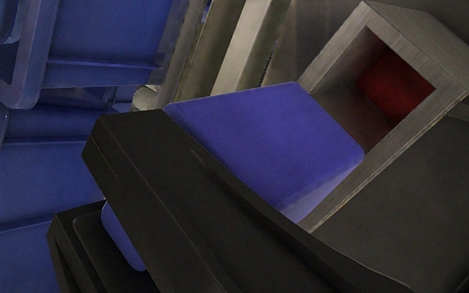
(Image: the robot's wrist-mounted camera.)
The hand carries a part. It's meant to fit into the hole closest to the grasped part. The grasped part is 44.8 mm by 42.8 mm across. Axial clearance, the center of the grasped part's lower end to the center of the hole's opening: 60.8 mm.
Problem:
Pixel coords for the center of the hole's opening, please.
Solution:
[365, 92]
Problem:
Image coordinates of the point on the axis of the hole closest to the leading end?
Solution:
[315, 108]
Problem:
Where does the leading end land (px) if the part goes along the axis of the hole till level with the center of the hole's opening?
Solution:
[348, 127]
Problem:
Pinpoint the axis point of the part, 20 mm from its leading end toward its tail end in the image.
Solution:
[269, 163]
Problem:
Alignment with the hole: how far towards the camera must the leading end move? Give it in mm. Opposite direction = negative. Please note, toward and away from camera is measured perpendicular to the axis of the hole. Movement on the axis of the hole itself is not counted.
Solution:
15
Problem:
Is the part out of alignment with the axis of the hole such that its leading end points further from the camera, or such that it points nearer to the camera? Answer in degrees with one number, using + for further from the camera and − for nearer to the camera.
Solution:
-3
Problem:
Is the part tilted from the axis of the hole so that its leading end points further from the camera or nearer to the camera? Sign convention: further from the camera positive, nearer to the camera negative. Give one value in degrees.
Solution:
-3
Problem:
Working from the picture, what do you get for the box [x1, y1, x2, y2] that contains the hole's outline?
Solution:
[306, 25, 435, 155]
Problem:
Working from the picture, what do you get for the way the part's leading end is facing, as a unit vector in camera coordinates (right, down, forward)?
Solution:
[0.61, -0.21, 0.76]
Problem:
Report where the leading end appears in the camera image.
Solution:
[296, 152]
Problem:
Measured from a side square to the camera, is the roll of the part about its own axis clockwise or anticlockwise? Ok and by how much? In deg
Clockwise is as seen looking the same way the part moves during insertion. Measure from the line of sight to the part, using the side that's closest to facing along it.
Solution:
22° anticlockwise
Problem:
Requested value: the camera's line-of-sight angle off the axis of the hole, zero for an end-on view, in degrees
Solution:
19
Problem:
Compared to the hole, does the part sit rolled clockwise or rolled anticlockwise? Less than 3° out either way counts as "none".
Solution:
none
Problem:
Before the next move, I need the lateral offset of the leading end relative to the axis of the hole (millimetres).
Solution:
20
